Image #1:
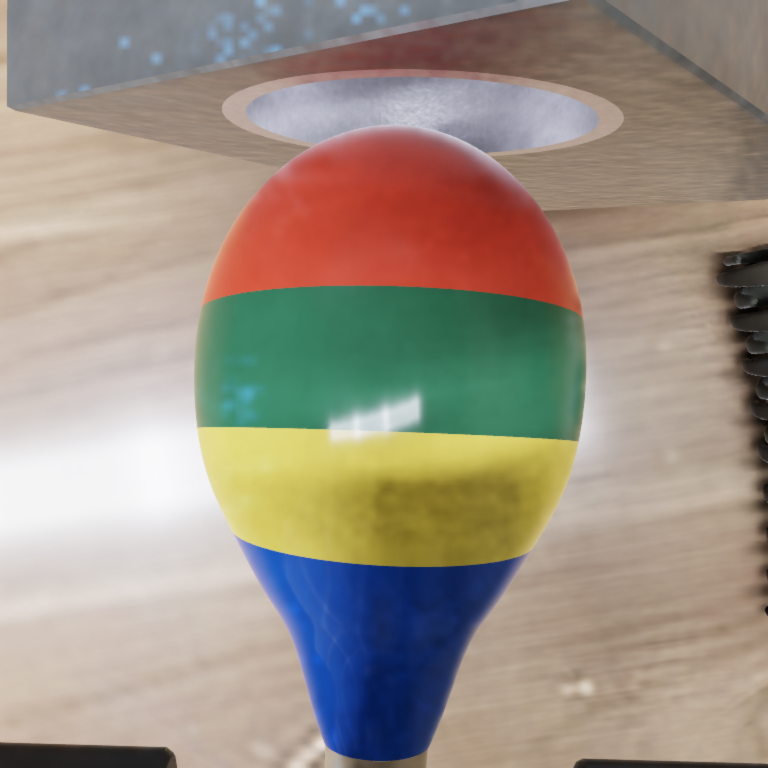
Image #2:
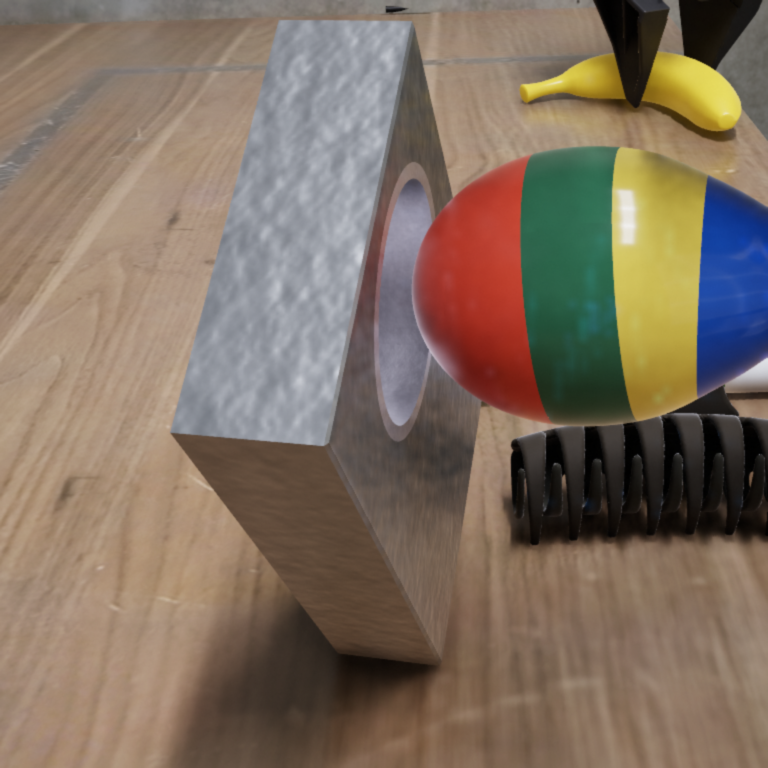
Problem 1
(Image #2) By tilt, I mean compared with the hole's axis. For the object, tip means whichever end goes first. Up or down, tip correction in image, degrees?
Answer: Up 4°

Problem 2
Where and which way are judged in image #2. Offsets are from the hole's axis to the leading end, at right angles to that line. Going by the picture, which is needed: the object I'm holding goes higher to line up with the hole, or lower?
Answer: lower

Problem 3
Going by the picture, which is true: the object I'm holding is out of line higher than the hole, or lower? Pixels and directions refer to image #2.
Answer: higher

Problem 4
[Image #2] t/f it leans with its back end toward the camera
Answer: true

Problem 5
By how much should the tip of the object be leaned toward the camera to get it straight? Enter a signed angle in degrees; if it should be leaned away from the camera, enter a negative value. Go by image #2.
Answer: 2°

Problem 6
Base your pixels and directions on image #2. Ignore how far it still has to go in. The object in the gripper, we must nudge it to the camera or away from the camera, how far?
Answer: Away from the camera, 4.7 mm.
